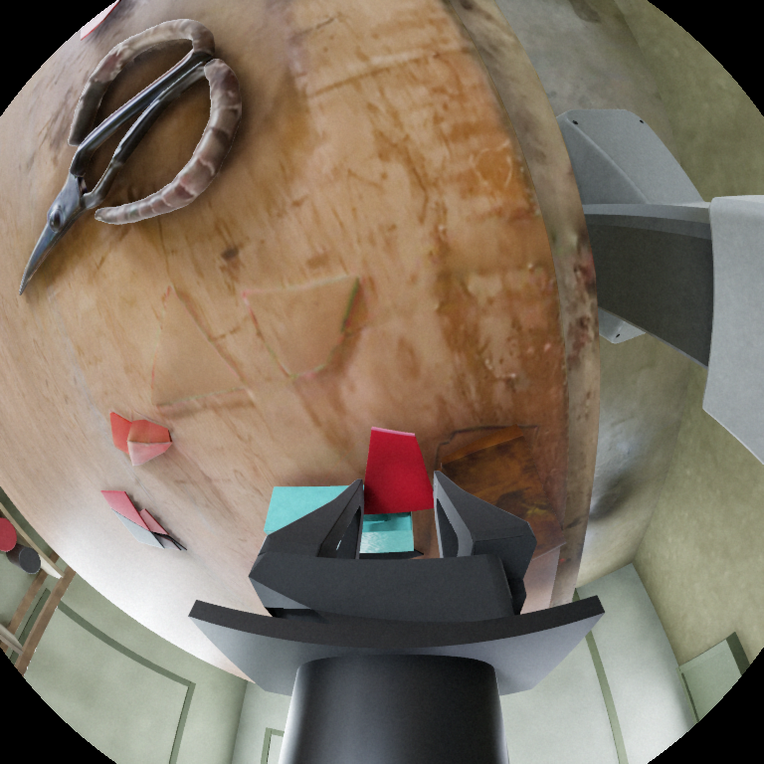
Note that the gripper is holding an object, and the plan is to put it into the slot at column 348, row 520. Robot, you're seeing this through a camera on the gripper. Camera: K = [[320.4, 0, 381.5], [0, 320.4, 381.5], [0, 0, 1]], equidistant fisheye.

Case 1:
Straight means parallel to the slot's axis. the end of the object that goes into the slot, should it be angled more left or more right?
right
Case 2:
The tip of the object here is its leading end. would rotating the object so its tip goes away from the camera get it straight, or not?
yes
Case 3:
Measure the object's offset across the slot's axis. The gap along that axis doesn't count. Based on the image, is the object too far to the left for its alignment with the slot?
No
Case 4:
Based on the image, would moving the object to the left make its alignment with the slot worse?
No
